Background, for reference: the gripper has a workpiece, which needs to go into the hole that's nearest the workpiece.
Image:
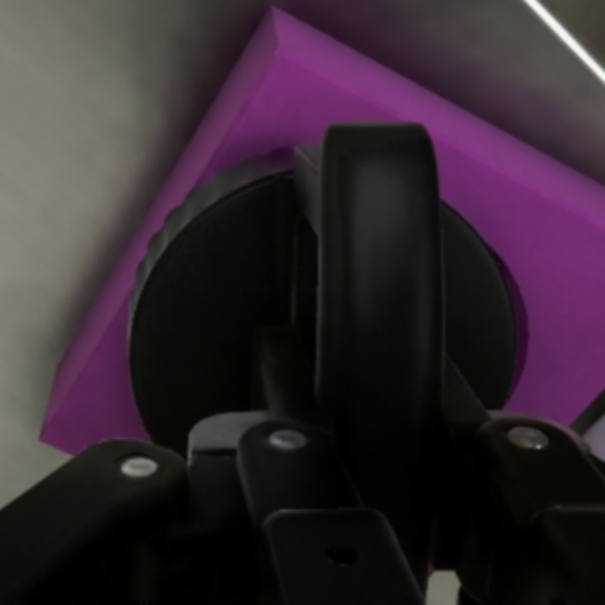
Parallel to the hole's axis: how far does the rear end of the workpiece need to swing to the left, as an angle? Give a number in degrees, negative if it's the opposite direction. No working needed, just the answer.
7
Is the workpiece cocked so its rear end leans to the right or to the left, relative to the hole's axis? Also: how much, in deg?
7 deg right
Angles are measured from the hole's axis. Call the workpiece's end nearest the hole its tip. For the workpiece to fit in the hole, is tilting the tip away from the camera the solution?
No
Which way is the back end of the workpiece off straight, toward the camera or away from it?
Toward the camera, by 12°.
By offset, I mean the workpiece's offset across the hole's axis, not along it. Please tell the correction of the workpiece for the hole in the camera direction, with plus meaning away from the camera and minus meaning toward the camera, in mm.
+16.2 mm
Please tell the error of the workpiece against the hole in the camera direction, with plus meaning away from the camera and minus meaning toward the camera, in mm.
-16.2 mm
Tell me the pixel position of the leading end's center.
[305, 320]
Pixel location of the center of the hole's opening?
[355, 349]
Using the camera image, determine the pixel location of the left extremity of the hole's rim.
[191, 374]
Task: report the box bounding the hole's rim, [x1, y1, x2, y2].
[188, 198, 528, 479]
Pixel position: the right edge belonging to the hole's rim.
[529, 323]
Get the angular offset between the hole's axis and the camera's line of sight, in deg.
34
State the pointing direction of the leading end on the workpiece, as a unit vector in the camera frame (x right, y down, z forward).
[0.01, -0.24, 0.97]
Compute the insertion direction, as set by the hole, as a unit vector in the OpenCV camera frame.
[0.08, -0.45, 0.89]
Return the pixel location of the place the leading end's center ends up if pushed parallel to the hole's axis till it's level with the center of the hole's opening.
[301, 290]
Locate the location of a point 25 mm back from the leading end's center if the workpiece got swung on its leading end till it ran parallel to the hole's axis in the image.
[315, 395]
